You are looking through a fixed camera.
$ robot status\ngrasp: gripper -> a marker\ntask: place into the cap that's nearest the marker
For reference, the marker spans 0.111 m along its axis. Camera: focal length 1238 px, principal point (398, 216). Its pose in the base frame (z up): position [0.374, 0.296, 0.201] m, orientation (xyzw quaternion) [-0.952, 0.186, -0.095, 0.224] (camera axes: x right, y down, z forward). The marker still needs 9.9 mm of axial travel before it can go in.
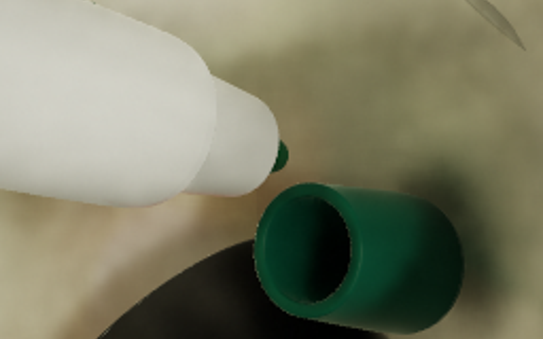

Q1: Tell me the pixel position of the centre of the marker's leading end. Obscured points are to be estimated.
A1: (278, 156)

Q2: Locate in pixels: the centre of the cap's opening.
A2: (304, 249)

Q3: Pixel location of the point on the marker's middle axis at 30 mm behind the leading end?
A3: (81, 103)

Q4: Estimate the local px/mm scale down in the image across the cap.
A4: 8.4

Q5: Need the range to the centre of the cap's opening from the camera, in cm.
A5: 14.7 cm

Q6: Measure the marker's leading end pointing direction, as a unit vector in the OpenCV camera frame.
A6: [0.51, 0.12, 0.85]

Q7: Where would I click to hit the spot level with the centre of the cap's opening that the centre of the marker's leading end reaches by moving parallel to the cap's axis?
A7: (331, 170)

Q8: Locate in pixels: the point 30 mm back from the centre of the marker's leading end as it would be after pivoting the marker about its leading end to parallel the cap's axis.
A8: (70, 102)

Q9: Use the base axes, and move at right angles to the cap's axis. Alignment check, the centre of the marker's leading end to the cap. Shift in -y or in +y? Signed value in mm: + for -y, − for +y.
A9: +6.2

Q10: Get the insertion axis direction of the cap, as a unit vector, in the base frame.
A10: [0.68, 0.00, -0.73]

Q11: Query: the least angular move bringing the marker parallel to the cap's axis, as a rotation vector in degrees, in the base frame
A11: [-1, -2, -1]

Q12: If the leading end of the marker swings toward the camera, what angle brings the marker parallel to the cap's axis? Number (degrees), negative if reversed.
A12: +3

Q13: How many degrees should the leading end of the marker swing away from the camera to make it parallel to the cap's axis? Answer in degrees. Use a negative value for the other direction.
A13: -3

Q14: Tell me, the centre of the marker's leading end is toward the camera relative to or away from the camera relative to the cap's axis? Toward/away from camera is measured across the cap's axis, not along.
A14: toward

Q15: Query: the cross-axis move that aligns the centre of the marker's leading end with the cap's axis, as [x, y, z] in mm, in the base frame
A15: [-5.7, -6.2, -5.3]
